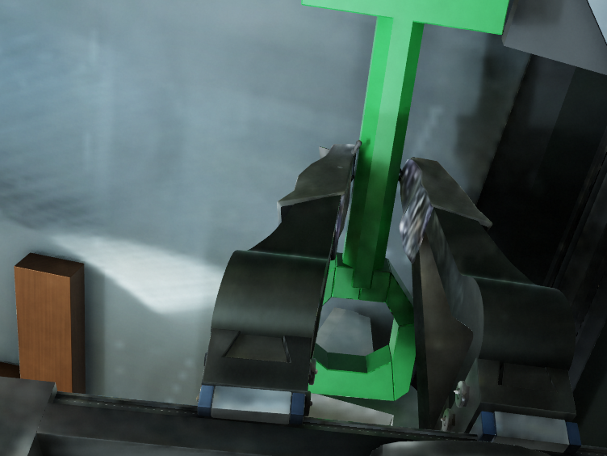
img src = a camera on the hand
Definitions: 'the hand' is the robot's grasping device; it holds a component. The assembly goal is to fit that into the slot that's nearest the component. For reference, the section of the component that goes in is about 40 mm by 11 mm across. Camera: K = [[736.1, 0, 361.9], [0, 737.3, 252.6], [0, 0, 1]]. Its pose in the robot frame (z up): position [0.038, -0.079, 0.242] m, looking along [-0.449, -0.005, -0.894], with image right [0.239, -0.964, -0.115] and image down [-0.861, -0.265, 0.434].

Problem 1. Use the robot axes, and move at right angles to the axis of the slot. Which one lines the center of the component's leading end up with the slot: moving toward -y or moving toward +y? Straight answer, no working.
+y
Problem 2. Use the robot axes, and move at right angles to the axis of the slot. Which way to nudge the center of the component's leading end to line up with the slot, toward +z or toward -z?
+z
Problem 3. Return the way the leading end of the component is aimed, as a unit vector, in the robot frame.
[-0.99, -0.11, 0.10]
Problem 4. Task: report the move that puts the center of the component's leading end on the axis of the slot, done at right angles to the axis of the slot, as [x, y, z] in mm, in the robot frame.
[0.0, 2.9, 7.3]
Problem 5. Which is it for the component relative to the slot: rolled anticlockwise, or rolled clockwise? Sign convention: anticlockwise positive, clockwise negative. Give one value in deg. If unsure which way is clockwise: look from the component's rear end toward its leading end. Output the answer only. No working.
+9
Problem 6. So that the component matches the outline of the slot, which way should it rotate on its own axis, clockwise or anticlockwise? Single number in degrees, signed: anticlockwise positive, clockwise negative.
-9
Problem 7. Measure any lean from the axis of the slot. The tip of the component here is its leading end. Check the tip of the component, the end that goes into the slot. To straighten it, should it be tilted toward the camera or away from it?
Away from it
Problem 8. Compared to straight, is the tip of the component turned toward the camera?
Yes
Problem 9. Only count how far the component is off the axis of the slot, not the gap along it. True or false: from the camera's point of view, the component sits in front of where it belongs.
False
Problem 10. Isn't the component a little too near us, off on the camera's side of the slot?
No
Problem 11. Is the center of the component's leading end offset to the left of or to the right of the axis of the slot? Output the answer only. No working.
right
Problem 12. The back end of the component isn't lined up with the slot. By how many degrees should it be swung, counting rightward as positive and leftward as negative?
+6°
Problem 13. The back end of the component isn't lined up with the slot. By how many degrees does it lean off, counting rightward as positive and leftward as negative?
-6°
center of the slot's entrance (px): (327,410)
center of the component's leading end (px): (343,387)
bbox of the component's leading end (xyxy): [287, 372, 399, 402]
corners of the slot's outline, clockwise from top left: (267,380), (393,415), (390,441), (257,404)
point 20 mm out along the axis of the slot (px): (342,358)
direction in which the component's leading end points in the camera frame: [-0.14, 0.92, 0.36]
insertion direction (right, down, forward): [-0.24, 0.86, 0.45]
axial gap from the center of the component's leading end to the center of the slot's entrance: 4.5 mm
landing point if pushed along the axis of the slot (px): (339,398)
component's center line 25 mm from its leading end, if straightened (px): (362,322)
